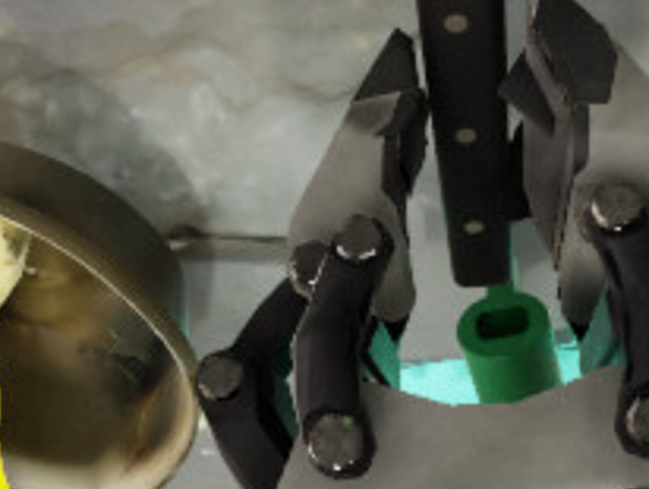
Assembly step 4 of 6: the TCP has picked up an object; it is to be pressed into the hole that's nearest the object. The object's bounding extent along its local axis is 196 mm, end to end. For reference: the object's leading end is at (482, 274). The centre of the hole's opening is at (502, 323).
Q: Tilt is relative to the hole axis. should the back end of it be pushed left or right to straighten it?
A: left
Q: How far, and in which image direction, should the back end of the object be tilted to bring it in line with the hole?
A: 6° to the left
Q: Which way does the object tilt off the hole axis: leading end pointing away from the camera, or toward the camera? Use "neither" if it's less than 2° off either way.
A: away
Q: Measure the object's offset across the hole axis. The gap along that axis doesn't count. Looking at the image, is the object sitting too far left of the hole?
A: Yes
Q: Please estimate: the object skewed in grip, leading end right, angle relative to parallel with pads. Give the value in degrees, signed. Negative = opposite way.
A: 0
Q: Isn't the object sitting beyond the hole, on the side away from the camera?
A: No
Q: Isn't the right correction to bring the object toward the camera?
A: No
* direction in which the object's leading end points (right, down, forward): [0.03, 0.66, 0.75]
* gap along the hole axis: 28 mm
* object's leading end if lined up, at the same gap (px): (483, 255)
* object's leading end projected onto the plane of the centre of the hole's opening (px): (502, 342)
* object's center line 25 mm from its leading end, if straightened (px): (463, 204)
